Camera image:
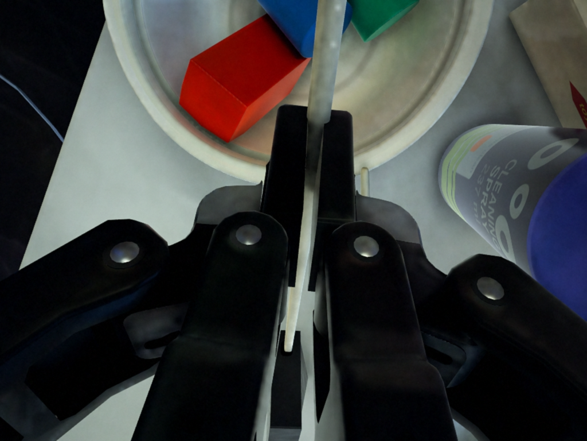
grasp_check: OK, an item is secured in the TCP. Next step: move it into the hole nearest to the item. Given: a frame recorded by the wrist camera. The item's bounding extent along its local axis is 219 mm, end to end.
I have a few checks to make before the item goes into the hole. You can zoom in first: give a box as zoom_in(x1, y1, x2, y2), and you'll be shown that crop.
zoom_in(240, 280, 340, 380)
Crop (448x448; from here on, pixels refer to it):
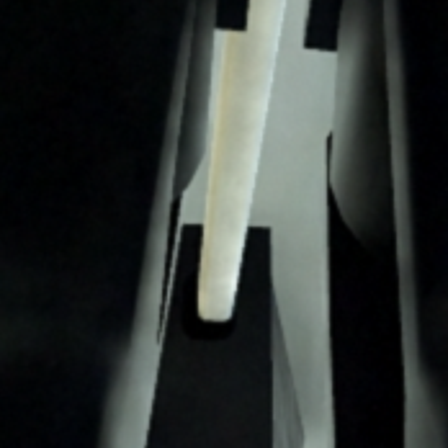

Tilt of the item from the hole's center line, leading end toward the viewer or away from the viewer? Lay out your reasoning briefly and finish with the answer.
If it were straight, the item would be seen about 27° from end-on
It's seen about 23° from end-on
Its tail end leans 27 - 23 = 4° toward the viewer, so its leading end points away from the viewer
Answer: away

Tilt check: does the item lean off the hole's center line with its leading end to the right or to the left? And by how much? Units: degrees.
1° right

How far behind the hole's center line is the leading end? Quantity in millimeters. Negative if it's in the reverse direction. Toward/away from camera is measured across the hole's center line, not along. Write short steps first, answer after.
Leading end at (215, 294), hole at (209, 305)
Gap along the axis ≈ 3.3 mm
Pushed straight in, it lands at (213, 310)
Its miss has a component of 3.7 px toward the viewer
Scale that way ≈ 9.63 px/mm
Offset = 3.7 / 9.63 = 0.4 mm
Answer: -0.4

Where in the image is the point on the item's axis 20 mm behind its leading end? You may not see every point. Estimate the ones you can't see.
(227, 200)

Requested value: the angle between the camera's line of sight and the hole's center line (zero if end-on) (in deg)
27

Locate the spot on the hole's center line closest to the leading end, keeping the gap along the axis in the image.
(212, 289)

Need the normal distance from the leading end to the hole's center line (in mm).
0.5
